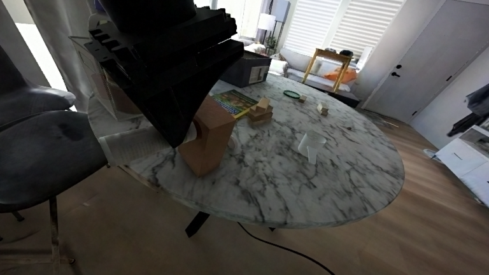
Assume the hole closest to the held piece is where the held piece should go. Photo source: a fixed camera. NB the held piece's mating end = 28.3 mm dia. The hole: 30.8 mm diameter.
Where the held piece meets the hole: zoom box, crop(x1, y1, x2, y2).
crop(70, 60, 230, 220)
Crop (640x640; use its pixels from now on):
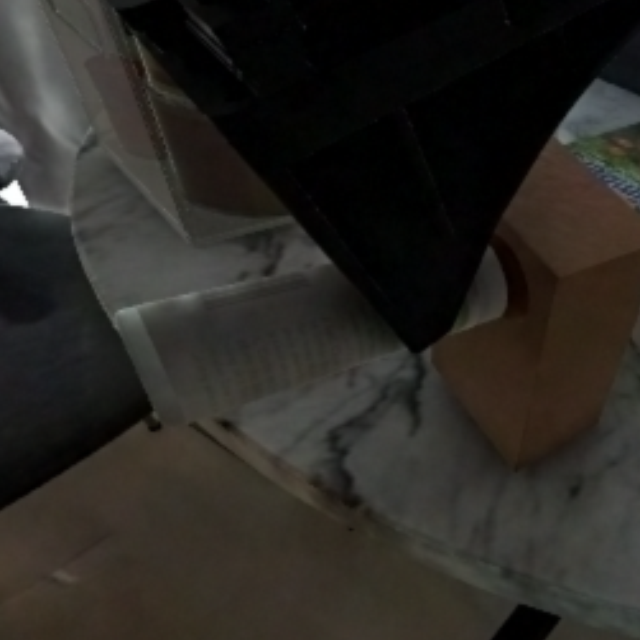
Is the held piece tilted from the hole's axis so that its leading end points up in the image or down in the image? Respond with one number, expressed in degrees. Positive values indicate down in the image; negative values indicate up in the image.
2
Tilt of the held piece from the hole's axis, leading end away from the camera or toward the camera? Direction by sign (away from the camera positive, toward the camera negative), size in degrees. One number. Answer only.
0
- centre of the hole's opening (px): (501, 278)
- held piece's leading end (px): (482, 275)
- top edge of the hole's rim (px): (483, 232)
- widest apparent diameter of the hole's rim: 95 px
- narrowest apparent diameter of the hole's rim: 43 px
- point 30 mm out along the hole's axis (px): (409, 308)
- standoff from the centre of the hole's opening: 6.2 mm
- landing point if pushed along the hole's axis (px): (500, 270)
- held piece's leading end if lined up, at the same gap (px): (483, 283)
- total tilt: 2 deg
